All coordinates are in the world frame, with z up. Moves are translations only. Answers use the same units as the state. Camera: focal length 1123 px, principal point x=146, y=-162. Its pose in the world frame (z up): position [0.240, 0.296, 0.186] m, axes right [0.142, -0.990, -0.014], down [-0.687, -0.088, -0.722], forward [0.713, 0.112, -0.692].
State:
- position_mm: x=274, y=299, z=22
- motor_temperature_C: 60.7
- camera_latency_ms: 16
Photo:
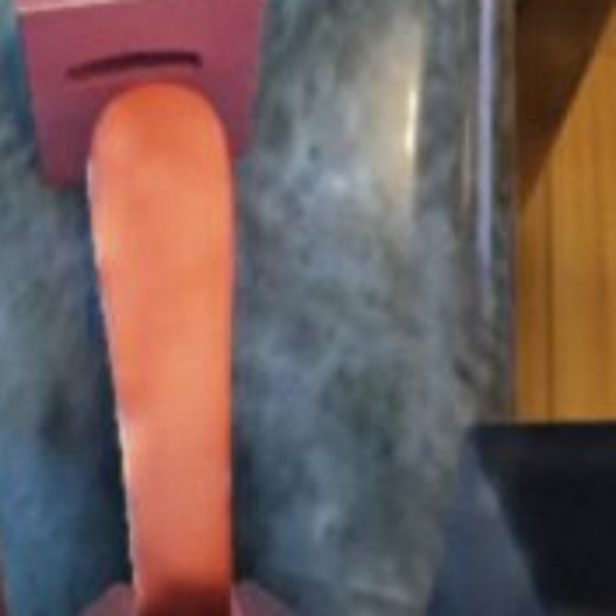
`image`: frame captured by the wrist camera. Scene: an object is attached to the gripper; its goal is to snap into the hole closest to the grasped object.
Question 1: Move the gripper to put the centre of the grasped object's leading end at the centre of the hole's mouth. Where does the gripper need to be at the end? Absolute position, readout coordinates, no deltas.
x=273, y=303, z=28
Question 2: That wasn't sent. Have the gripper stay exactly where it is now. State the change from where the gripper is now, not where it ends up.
x=0, y=0, z=0
